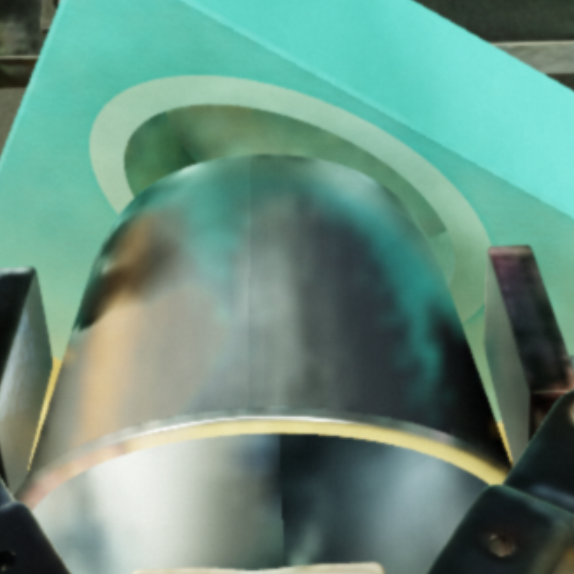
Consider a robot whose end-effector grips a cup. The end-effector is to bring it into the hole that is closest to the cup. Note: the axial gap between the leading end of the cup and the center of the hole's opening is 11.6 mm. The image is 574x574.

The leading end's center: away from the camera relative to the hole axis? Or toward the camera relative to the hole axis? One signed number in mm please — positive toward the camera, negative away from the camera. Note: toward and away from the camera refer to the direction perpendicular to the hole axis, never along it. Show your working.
Leading end at (264, 250), hole at (284, 220)
Gap along the axis ≈ 11.6 mm
Pushed straight in, it lands at (286, 200)
Its miss has a component of 19.5 px toward the camera
Scale that way ≈ 2.7 px/mm
Offset = 19.5 / 2.7 = 7.2 mm
Answer: 7.2

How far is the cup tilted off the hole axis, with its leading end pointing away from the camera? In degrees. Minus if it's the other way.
10

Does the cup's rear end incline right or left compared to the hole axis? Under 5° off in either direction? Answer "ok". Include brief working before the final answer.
Leading end at (264, 250)
50 mm back along its center line: (269, 514)
If it were straight, that would be at (154, 507)
The difference has a component of 107.5 px right
At about 6.44 px/mm, that's 107.5 / 6.44 = 16.7 mm
Its rear end leans asin(16.7 / 50) = 20° that way, so its leading end points left
Answer: Right

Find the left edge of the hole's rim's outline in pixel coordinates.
(124, 151)

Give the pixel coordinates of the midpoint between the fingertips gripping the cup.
(265, 271)

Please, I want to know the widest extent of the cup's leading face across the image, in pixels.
313 px

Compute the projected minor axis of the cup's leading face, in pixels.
187 px

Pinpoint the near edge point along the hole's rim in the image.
(323, 128)

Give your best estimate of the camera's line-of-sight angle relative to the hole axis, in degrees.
60°

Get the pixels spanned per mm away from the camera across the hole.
2.6

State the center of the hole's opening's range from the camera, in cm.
23.5 cm

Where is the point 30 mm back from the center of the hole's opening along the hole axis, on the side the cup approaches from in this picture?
(226, 355)

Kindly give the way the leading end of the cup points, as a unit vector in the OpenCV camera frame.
[-0.01, -0.73, 0.69]
